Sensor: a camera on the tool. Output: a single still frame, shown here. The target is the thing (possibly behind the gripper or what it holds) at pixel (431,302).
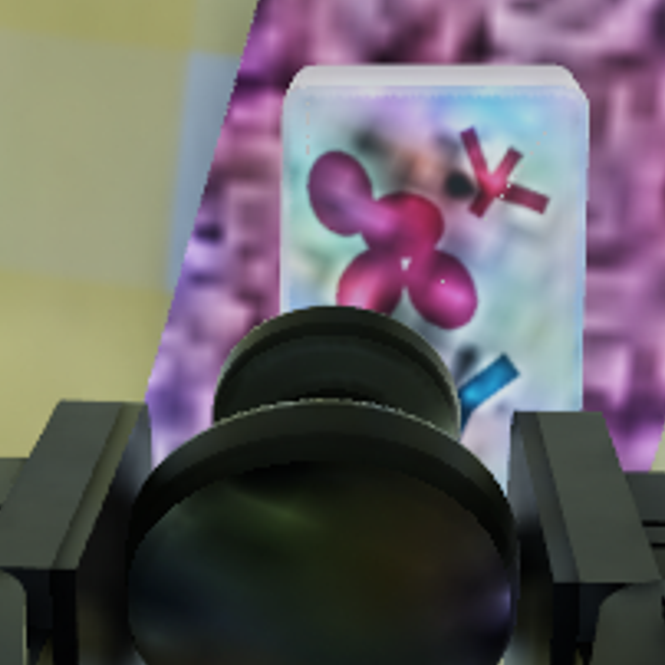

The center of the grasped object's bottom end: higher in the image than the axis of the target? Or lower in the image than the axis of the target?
lower
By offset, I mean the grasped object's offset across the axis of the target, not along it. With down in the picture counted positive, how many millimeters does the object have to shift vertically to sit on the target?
-2.1 mm
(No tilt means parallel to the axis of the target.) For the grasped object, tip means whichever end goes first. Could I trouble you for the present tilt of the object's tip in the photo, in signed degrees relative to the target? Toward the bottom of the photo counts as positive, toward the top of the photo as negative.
-19°
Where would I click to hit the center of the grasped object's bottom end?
(337, 405)
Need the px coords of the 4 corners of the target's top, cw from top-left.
(277, 87), (591, 87), (577, 506), (281, 502)
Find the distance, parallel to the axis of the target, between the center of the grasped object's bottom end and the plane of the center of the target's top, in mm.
Hard to tell when looking along the axis: roughly 22 to 43 mm. A side view would help.
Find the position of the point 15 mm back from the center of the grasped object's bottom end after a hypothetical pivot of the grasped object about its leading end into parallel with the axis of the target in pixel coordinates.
(330, 456)
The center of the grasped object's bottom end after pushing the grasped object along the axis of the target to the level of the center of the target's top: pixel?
(347, 321)
